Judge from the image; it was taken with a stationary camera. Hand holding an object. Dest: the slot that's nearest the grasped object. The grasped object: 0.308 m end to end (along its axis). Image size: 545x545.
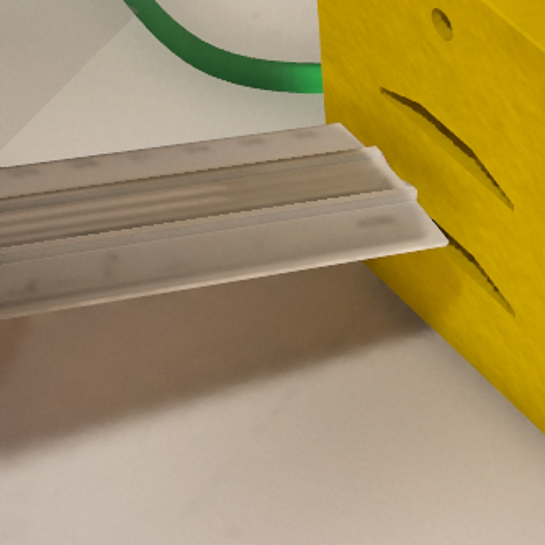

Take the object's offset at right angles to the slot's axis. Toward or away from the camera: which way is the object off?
Away from the camera
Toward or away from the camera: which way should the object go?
Toward the camera
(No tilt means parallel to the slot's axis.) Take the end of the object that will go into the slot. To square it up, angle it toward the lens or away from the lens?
Toward the lens
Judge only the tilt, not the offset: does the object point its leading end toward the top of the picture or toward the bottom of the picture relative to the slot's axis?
down
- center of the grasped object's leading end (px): (394, 176)
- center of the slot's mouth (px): (445, 139)
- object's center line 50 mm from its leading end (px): (104, 219)
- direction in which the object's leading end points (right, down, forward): [0.79, -0.14, 0.59]
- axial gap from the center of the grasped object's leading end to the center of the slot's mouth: 7.5 mm
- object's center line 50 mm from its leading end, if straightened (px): (113, 322)
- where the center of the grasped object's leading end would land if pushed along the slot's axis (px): (433, 156)
